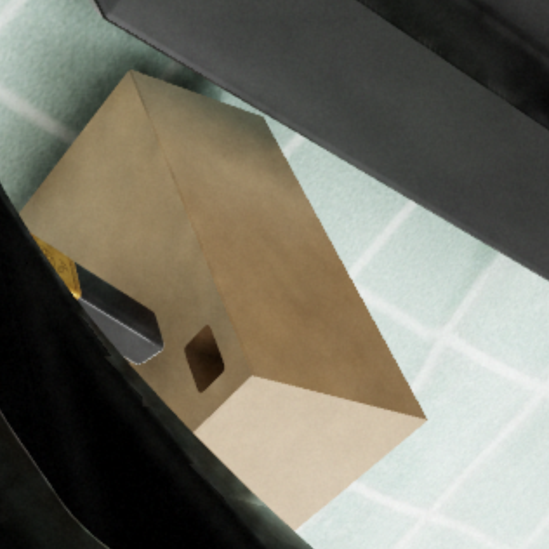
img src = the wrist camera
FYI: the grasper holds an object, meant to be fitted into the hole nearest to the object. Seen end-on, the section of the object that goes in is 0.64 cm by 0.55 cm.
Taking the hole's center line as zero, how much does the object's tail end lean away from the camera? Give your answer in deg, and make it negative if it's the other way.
-10
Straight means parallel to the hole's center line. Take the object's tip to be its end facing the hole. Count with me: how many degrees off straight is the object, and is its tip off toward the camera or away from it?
10 degrees, away from the camera.
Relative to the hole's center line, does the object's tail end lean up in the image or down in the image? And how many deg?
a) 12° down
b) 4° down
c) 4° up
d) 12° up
d
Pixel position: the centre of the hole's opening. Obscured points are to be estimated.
(204, 358)
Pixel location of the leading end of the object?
(148, 339)
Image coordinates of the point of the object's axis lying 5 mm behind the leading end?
(125, 325)
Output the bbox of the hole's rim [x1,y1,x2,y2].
[182, 322, 226, 395]
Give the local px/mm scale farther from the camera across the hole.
4.6
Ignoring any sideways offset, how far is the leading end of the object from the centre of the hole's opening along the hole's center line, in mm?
9.9 mm
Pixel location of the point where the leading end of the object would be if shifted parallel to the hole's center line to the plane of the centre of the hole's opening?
(202, 353)
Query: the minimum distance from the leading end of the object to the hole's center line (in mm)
0.7 mm
